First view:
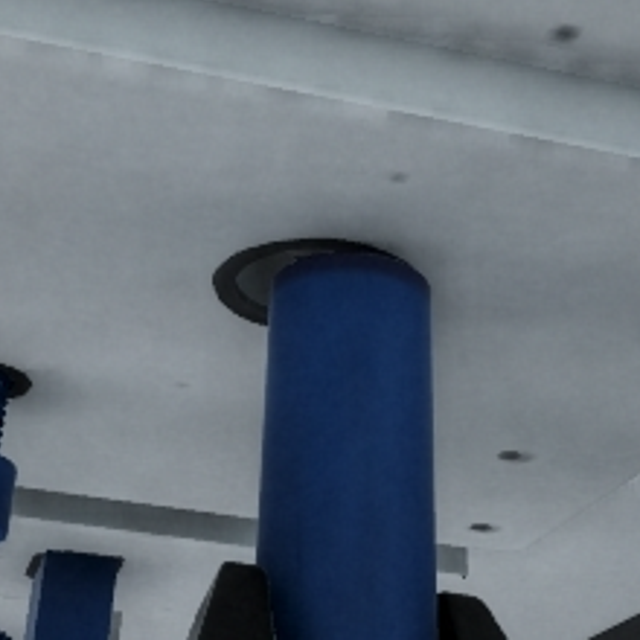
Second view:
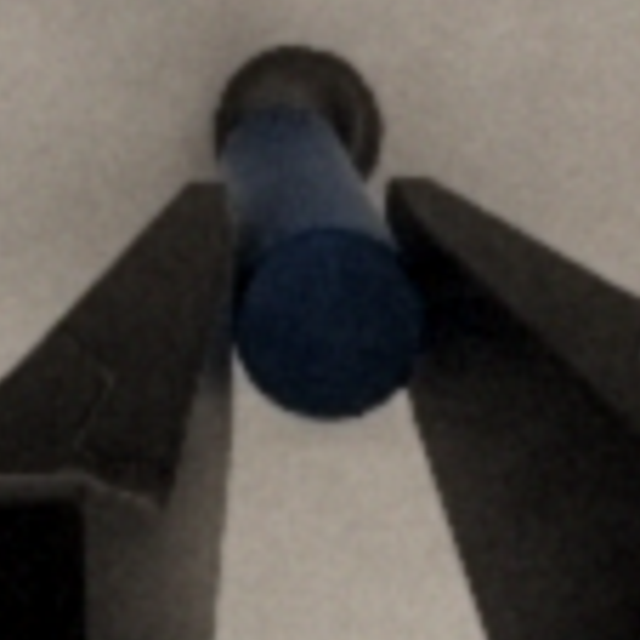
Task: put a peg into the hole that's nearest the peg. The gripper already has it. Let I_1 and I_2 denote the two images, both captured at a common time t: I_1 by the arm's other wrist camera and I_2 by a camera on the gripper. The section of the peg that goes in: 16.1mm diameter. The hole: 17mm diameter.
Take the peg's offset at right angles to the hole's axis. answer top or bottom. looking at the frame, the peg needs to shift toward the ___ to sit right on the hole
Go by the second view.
top

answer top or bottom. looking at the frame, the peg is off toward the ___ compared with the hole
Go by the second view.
bottom
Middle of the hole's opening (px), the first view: (318, 289)
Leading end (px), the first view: (350, 286)
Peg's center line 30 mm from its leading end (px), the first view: (344, 591)
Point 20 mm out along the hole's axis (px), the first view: (311, 479)
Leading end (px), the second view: (282, 166)
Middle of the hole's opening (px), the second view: (298, 132)
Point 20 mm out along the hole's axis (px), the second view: (315, 171)
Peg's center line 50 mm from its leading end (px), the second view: (330, 323)
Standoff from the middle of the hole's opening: 1.2 mm
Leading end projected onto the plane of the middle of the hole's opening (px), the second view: (281, 164)
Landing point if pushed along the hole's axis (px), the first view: (350, 276)

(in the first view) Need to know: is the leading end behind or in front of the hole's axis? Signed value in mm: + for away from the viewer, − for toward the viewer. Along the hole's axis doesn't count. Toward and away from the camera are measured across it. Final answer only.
-3.3

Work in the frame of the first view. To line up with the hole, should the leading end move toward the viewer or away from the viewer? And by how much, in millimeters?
Away, 3.3 mm

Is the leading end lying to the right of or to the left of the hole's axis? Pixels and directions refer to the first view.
Right

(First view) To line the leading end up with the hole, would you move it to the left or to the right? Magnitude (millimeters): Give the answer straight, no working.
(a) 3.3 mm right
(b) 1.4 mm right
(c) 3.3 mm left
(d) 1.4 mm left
c
